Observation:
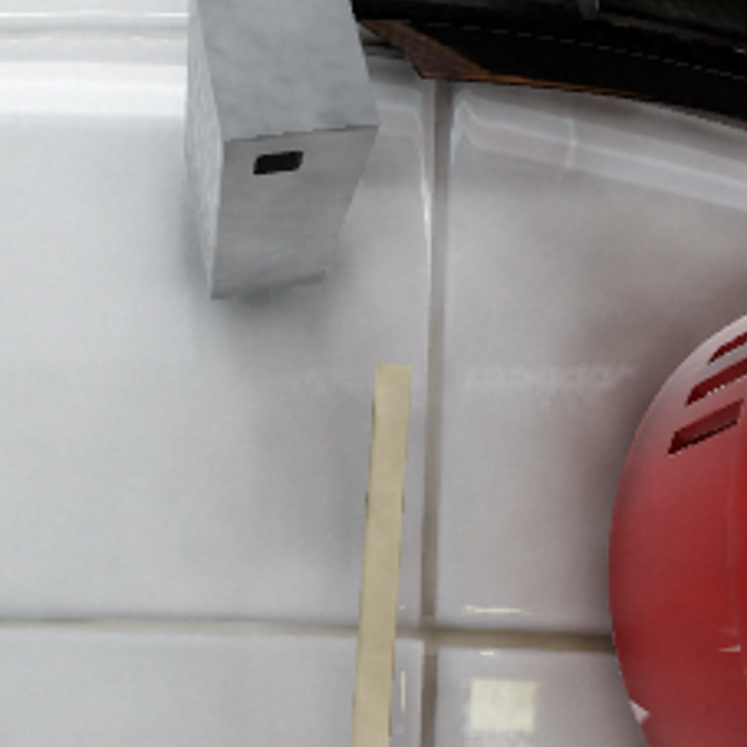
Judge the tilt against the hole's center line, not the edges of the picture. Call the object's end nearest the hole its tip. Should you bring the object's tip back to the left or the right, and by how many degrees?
The left, 15.0°
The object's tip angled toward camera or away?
away
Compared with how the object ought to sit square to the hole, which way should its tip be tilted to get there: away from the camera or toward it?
Toward it
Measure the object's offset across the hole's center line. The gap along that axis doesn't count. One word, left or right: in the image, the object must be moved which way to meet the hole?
left
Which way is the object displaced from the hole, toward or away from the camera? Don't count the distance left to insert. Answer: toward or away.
away
